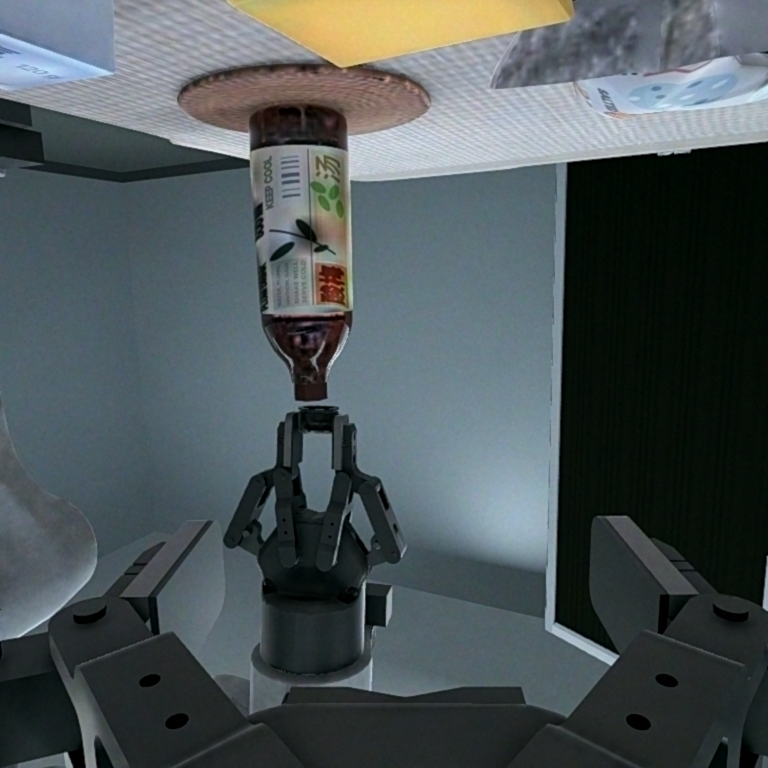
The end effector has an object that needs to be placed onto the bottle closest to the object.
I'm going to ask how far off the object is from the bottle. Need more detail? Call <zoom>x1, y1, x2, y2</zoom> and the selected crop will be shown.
<zoom>290, 370, 390, 470</zoom>
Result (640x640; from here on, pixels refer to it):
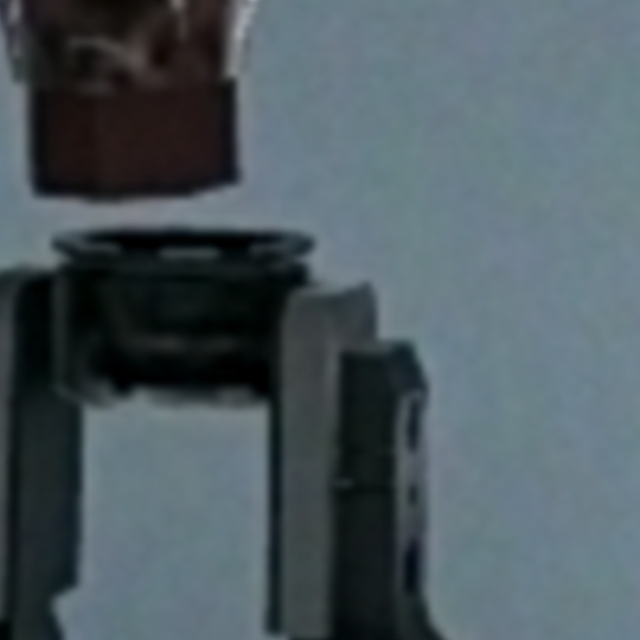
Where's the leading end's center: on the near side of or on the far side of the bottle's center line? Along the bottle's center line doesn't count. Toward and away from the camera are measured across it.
far side
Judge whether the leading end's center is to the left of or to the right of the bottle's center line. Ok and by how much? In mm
right, 5 mm
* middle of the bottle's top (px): (134, 182)
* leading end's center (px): (183, 238)
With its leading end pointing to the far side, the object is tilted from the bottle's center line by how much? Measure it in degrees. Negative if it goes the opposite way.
6
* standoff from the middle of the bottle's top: 9 mm
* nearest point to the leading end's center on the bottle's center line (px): (138, 266)
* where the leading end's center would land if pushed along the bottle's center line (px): (179, 156)
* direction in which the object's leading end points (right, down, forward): [0.02, -1.00, -0.07]
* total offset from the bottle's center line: 15 mm
